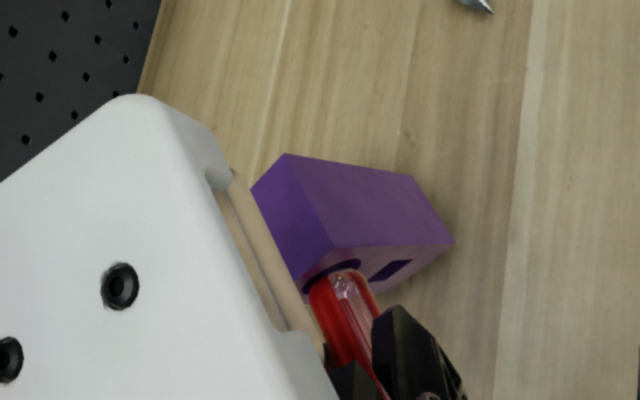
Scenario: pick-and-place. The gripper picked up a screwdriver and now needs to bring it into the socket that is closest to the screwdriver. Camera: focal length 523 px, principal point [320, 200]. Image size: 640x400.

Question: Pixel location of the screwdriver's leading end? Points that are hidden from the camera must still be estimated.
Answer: [331, 278]

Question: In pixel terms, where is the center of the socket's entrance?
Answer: [331, 277]

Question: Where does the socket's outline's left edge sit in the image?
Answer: [301, 292]

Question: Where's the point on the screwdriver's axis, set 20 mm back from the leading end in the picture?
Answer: [354, 328]

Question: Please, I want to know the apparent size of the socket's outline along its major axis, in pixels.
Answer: 67

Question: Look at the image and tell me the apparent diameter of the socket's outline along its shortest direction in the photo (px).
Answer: 19

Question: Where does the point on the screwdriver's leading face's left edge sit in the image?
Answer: [308, 289]

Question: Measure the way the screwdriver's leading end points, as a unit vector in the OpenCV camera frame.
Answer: [-0.39, -0.81, 0.43]

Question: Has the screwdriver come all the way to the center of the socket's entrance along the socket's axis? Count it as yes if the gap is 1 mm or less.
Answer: yes

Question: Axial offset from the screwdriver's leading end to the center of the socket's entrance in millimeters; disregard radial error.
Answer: 0.4 mm

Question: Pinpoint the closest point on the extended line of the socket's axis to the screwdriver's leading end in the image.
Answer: [332, 277]

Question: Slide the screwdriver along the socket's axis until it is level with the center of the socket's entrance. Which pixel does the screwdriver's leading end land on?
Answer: [331, 277]

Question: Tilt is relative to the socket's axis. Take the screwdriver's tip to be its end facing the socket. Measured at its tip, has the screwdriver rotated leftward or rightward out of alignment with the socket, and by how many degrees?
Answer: Rightward, 3°

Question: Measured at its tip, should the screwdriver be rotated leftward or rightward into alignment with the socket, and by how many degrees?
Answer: Leftward, 3°

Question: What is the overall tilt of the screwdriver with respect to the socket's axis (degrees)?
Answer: 3
